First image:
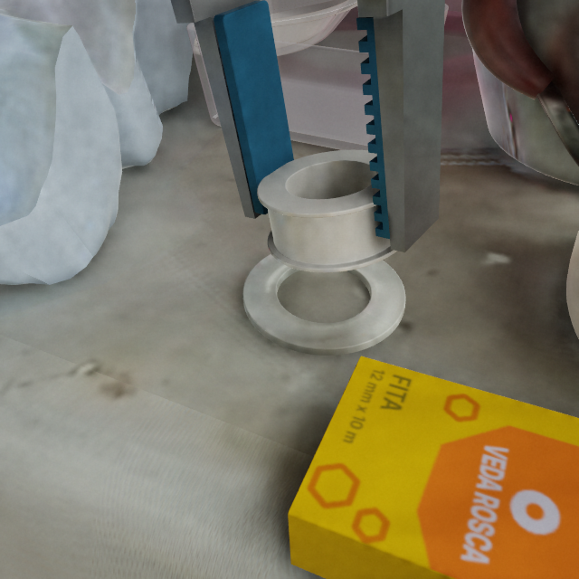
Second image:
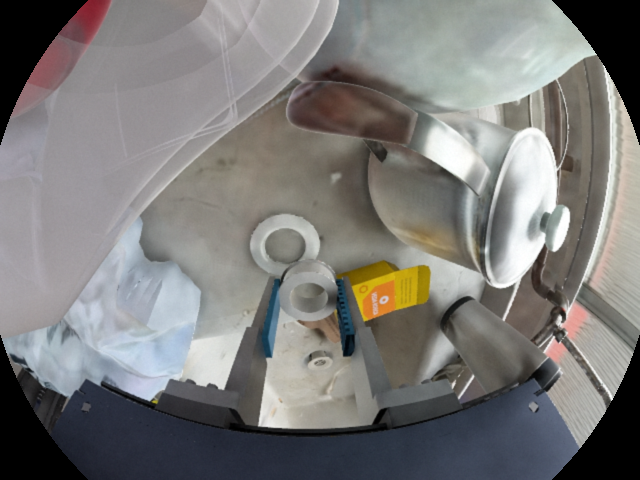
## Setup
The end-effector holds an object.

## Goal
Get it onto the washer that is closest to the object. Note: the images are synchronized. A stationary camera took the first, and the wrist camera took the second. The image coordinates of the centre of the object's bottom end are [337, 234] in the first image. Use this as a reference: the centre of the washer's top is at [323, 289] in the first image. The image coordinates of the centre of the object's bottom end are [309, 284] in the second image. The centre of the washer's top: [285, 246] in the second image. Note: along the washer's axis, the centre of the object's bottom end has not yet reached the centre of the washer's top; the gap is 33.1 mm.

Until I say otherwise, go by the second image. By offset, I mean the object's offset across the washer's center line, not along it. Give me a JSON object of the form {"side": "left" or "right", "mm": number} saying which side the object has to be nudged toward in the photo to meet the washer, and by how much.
{"side": "left", "mm": 10}
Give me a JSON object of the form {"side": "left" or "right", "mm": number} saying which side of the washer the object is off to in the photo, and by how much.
{"side": "right", "mm": 10}
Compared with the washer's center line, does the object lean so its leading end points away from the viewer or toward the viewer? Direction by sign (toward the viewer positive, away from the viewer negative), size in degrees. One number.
-3.0
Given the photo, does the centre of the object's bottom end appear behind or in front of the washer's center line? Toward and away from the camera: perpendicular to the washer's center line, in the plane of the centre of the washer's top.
behind
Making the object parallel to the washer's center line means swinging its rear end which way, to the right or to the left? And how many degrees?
right, 9.4°
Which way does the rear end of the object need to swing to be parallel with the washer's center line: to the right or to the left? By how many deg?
right, 9.4°
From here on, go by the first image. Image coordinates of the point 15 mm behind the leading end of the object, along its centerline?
[331, 180]
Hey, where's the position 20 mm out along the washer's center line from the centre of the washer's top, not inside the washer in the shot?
[323, 237]
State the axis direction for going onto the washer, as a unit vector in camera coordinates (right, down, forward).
[0.03, 0.76, 0.65]
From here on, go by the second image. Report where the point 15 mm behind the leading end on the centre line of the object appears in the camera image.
[308, 298]
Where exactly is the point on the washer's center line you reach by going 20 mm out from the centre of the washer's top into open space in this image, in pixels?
[287, 259]
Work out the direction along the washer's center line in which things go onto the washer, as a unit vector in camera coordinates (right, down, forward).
[-0.20, -0.40, 0.90]
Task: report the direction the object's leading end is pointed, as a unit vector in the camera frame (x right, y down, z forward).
[-0.03, -0.38, 0.92]
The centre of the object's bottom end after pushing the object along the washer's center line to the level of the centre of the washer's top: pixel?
[302, 259]
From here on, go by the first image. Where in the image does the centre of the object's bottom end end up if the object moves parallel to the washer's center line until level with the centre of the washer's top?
[335, 326]
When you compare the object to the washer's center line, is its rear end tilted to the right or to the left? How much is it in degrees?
left, 7.4°
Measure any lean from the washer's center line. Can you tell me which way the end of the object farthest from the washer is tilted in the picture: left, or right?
Left
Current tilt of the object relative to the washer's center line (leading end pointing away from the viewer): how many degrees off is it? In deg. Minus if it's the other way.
-6.5
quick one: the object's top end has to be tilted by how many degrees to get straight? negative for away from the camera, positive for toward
+6.5°
